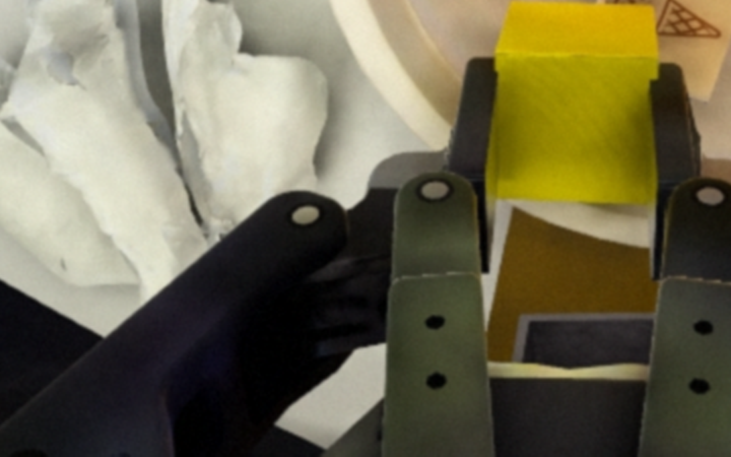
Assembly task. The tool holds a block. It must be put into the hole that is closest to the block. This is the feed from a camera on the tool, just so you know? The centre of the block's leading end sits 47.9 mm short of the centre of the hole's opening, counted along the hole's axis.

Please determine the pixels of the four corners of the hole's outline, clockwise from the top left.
(528, 320), (667, 319), (670, 425), (511, 426)
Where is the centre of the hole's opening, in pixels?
(594, 369)
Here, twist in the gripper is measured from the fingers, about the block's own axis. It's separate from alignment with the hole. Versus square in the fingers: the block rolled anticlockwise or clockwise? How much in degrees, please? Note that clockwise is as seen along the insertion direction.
2° clockwise
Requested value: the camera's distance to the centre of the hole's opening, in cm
24.0 cm
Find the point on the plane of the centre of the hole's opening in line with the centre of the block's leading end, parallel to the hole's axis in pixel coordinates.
(591, 356)
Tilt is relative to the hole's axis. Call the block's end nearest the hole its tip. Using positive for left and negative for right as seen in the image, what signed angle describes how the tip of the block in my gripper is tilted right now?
5°
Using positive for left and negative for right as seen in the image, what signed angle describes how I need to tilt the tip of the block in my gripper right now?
-5°
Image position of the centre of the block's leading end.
(576, 165)
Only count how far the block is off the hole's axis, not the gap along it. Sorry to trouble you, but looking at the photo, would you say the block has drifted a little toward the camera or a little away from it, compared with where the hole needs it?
away
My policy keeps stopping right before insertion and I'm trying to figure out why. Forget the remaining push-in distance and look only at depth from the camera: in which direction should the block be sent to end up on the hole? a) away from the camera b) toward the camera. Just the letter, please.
b
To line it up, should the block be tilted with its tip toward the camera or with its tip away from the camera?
Tilt it 3° with its tip away from the camera.
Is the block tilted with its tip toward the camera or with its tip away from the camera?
It's tilted 3° with its tip toward the camera.
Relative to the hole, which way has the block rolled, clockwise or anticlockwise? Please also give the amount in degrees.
2° anticlockwise
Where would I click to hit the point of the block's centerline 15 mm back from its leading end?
(577, 97)
